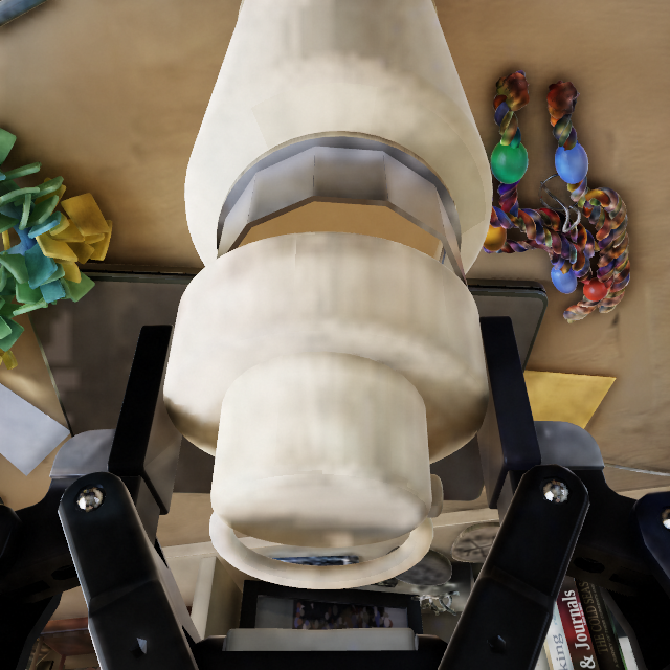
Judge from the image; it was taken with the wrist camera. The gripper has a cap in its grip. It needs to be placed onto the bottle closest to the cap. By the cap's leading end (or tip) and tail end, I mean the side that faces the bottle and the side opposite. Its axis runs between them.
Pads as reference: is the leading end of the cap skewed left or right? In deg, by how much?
1 deg right

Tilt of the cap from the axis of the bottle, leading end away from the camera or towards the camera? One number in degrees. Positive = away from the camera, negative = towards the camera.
-13

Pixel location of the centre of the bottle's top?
[339, 306]

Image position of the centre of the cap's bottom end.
[328, 331]

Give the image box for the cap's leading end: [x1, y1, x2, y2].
[178, 228, 478, 401]

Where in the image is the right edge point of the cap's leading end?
[476, 333]

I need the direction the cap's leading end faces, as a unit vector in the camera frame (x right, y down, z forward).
[0.01, -0.83, 0.56]

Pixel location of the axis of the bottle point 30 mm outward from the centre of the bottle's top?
[339, 396]

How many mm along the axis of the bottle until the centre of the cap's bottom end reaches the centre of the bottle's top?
10 mm

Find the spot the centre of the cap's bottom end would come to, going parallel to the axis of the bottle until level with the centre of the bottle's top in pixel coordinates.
[328, 305]

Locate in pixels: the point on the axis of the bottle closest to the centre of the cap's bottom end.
[339, 332]

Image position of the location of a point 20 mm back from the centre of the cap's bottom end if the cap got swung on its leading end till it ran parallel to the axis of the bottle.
[327, 393]

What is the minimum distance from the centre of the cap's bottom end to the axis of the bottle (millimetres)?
3
